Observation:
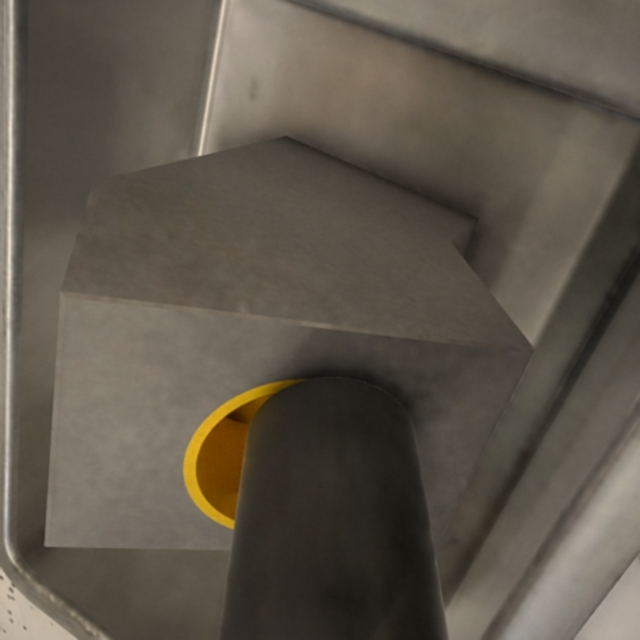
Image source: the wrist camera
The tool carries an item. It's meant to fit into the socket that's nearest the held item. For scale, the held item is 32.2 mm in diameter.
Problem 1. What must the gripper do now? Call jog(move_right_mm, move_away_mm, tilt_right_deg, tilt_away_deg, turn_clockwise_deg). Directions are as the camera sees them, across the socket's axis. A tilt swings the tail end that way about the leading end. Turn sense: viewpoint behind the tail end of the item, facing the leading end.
jog(-8.5, 7.0, 11, 1, 0)
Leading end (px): [330, 439]
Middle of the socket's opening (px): [292, 463]
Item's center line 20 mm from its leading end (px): [331, 524]
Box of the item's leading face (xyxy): [247, 374, 415, 497]
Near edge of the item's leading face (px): [317, 374]
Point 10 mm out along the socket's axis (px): [299, 502]
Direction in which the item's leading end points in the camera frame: [0.01, -0.55, 0.83]
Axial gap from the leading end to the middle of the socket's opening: 3.1 mm
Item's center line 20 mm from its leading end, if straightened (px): [353, 522]
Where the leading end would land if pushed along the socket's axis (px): [327, 429]
